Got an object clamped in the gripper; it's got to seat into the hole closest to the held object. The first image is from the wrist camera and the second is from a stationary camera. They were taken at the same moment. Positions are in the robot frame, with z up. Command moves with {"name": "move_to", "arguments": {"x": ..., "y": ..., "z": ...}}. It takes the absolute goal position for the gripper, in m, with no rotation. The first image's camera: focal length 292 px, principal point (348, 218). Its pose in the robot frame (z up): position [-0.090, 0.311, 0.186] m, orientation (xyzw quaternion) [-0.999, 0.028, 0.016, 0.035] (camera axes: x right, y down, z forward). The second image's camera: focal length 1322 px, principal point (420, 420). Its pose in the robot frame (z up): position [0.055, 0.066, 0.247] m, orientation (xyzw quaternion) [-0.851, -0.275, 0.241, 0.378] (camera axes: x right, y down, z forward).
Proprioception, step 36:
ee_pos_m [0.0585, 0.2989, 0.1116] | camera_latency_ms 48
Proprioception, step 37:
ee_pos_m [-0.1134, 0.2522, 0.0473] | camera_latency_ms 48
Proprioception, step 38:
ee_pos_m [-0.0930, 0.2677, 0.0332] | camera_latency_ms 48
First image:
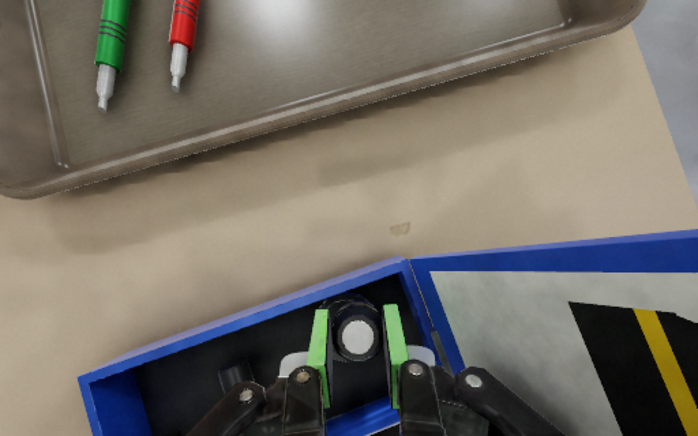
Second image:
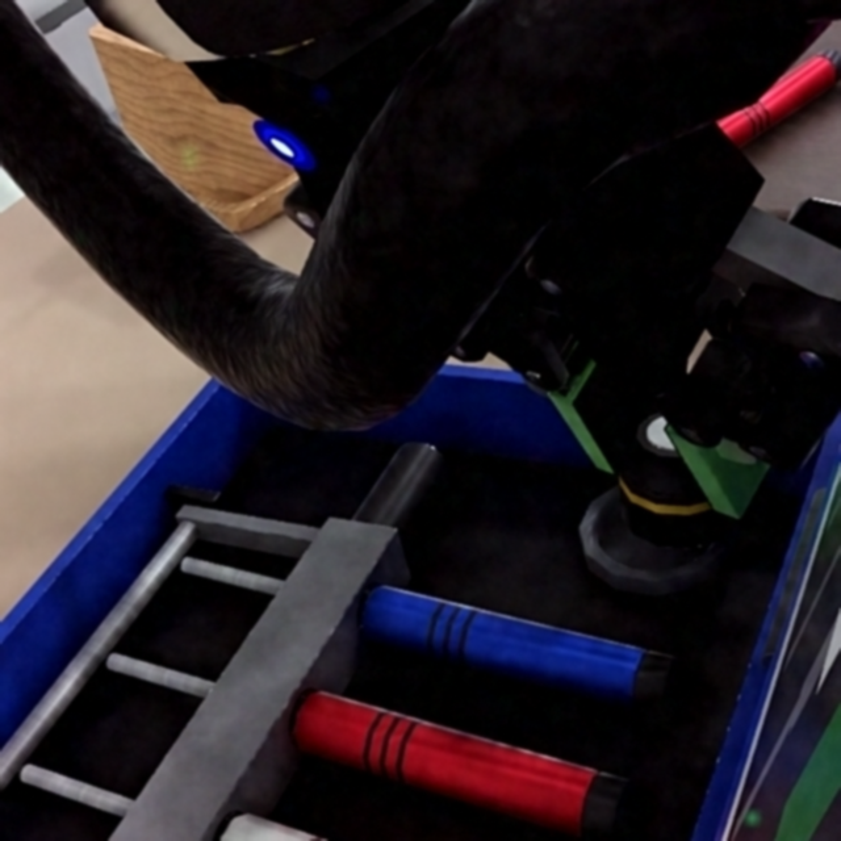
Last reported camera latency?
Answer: 48 ms

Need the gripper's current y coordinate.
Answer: 0.2677 m

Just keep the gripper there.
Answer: {"name": "move_to", "arguments": {"x": -0.0930, "y": 0.2677, "z": 0.0332}}
